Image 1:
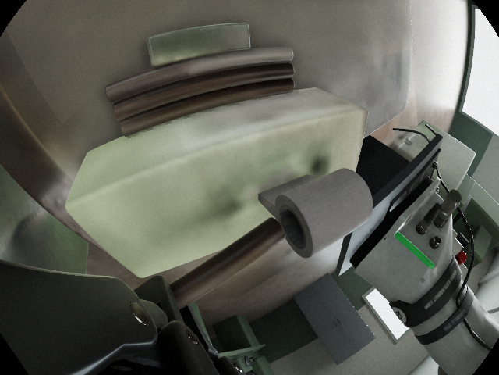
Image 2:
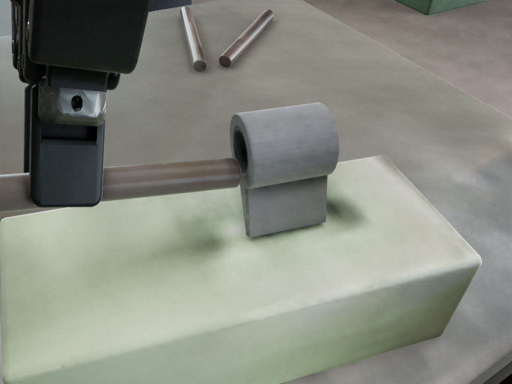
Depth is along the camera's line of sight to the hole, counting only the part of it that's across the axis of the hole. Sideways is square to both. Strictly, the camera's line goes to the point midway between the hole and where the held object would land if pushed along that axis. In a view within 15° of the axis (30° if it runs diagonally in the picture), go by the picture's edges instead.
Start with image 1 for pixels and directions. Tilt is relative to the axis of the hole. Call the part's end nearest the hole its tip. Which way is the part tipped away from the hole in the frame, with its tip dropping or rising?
rising
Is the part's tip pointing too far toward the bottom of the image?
No
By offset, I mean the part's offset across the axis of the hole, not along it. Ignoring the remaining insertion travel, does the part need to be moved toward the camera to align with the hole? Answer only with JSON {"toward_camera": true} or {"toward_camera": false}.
{"toward_camera": true}
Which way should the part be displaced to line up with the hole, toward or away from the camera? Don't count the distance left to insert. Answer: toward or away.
toward
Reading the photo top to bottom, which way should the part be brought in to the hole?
Toward the bottom
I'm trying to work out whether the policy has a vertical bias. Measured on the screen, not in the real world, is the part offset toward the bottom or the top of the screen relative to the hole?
Top
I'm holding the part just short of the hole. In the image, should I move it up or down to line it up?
down
